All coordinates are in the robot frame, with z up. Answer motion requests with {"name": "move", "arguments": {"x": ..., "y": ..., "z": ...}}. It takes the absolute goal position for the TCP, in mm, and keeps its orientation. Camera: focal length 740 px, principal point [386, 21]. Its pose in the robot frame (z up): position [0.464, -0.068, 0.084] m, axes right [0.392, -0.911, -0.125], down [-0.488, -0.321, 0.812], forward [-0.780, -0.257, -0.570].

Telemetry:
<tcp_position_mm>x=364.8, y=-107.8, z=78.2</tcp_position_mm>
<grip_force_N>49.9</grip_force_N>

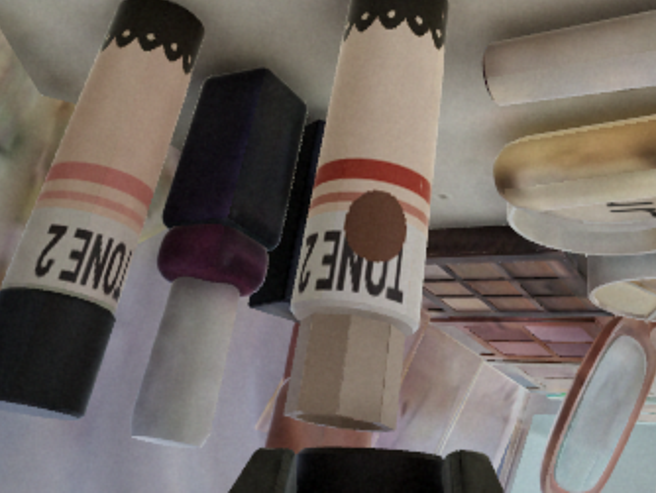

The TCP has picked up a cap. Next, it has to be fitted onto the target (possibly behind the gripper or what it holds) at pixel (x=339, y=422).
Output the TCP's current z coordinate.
78.2
